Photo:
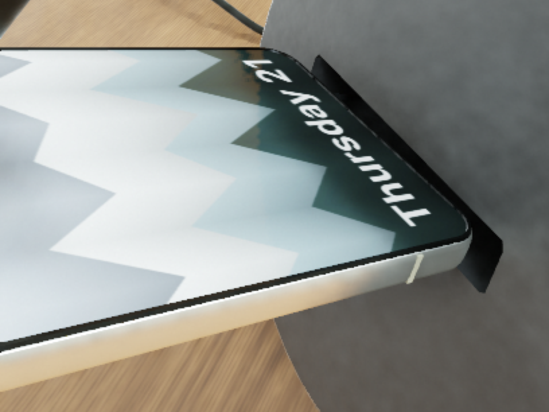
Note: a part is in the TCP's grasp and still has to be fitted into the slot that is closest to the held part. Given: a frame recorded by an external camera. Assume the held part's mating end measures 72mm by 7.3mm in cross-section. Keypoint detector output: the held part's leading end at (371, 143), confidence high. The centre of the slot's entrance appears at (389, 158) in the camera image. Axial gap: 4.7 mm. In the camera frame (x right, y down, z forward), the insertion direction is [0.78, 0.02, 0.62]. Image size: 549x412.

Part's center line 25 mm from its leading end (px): (271, 154)
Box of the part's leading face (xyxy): [284, 52, 480, 255]
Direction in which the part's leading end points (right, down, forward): [0.70, -0.05, 0.71]
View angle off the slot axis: 54°
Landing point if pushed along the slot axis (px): (389, 143)
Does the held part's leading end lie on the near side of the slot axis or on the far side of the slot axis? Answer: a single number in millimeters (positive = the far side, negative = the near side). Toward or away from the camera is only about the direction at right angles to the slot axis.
-0.3
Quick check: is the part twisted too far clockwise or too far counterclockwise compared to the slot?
clockwise
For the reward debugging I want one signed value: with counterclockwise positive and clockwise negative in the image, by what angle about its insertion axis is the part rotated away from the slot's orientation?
-2°
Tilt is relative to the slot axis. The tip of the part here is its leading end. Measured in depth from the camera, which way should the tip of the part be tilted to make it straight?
Toward the camera
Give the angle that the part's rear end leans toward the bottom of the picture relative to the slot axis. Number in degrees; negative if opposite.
4
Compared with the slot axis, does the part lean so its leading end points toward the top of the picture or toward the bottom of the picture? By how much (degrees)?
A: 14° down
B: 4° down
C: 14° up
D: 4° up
D
